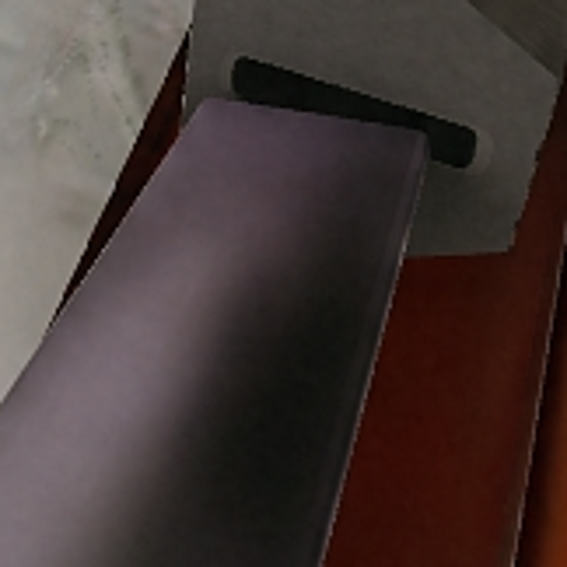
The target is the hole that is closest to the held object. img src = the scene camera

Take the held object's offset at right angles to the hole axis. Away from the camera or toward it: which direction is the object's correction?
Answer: Toward the camera.

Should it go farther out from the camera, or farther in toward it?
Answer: Farther in toward the camera, 2.4 mm.

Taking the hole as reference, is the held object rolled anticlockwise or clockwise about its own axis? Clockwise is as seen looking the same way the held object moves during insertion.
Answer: anticlockwise

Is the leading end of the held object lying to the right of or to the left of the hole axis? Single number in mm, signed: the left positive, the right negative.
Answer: +2.1

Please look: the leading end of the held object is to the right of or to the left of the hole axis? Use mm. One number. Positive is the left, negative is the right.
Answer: +2.1

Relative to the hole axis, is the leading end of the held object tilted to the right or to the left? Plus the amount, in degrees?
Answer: left, 1°

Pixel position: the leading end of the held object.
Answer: [310, 127]

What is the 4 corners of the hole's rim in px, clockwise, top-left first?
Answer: [234, 53], [481, 130], [470, 172], [229, 92]

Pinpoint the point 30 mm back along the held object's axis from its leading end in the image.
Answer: [175, 416]

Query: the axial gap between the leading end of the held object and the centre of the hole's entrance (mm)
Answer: 1.4 mm

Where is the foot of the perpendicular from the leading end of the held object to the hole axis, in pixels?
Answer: [343, 119]

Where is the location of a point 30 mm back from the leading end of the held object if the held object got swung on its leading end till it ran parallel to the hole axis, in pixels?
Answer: [166, 405]

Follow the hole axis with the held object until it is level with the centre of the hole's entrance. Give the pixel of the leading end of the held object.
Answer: [315, 118]
